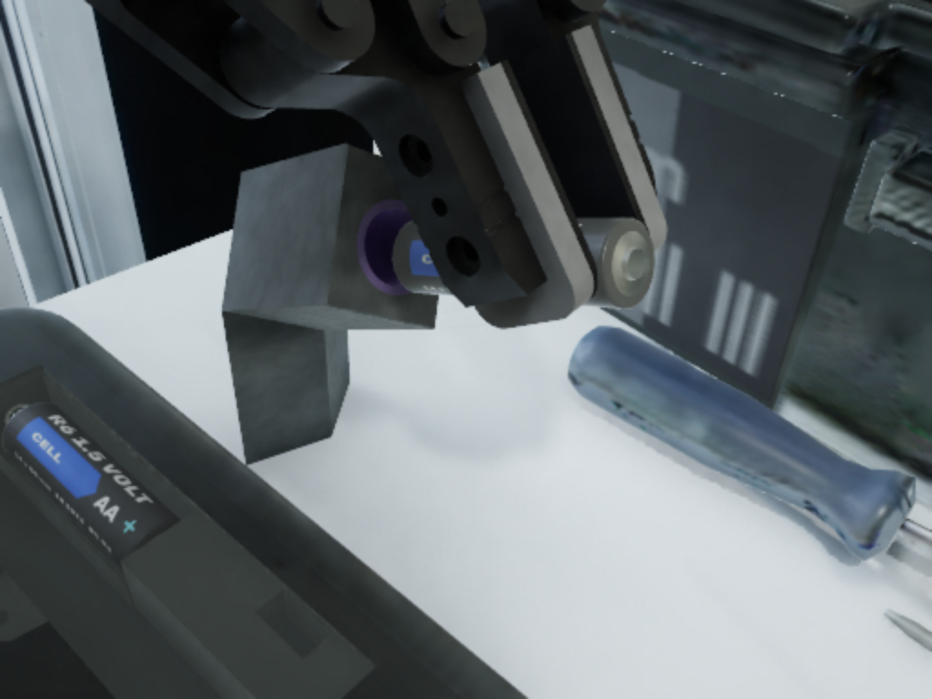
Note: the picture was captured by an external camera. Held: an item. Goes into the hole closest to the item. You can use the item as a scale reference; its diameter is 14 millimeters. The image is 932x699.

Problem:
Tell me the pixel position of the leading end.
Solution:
[417, 255]

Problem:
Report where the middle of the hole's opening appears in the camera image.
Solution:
[396, 247]

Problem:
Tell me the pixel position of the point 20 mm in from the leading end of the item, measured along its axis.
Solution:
[495, 258]

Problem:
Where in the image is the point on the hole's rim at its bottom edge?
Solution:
[400, 286]

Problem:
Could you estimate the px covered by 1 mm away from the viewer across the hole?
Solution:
4.1

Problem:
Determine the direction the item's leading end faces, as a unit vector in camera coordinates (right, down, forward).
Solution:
[-0.71, -0.10, 0.69]

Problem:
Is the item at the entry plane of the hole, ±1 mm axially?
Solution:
No

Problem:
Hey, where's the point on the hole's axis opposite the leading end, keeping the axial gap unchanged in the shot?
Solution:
[411, 245]

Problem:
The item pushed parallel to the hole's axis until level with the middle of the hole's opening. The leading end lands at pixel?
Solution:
[402, 257]

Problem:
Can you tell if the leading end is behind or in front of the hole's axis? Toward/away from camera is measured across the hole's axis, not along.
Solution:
Behind

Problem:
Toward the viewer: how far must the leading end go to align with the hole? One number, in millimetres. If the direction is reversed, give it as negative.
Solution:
1.3

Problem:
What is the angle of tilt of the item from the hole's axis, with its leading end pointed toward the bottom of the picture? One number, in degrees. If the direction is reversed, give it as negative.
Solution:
-5.5

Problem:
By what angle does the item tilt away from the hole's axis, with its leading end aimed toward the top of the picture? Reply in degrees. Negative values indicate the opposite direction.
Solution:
5.5

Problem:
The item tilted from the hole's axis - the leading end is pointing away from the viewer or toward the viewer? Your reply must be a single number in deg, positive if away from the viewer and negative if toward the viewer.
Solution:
-3.2

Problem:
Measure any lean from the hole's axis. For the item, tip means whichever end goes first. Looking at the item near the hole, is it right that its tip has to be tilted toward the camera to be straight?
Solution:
No

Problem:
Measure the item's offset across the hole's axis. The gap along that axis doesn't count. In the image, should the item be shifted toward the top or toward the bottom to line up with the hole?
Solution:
Toward the top

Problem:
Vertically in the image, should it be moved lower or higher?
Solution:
Higher

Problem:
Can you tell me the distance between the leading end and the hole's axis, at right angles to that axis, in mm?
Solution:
2.4 mm
